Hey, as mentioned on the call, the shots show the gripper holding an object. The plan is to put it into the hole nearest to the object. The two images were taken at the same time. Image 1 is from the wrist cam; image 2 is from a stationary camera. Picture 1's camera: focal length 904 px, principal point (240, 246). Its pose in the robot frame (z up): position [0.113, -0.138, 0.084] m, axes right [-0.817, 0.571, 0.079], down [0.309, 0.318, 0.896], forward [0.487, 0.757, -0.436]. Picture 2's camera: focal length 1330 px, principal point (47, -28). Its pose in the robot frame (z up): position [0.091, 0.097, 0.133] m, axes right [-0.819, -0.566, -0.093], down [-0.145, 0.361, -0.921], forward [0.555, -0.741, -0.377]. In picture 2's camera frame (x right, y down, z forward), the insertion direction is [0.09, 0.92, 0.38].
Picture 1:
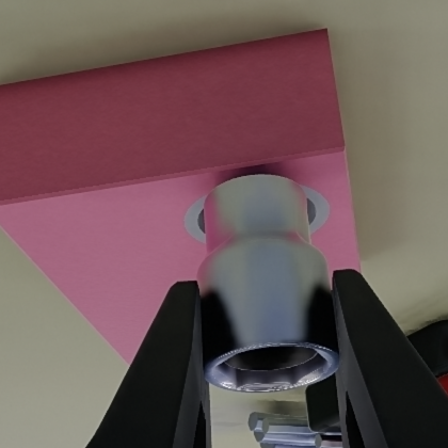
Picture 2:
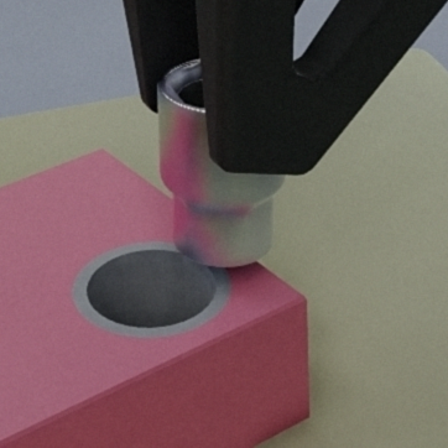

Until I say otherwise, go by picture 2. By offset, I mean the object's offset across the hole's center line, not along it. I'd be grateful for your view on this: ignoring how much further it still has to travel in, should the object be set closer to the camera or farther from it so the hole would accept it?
closer
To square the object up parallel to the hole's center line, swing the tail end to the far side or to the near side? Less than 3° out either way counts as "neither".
neither
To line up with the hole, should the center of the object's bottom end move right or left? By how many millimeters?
10.5 mm left
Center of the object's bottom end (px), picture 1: (254, 201)
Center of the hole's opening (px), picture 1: (257, 218)
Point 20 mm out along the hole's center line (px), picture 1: (269, 341)
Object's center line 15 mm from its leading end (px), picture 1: (264, 299)
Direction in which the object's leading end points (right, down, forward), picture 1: [-0.08, -0.88, 0.47]
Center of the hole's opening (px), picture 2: (151, 287)
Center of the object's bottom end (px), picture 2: (223, 239)
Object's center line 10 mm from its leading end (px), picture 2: (222, 177)
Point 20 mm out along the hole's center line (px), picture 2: (141, 163)
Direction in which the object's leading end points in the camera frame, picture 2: [0.05, 0.93, 0.37]
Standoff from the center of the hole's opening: 3.6 mm
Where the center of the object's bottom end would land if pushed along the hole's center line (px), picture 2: (224, 260)
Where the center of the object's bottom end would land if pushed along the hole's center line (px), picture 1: (252, 179)
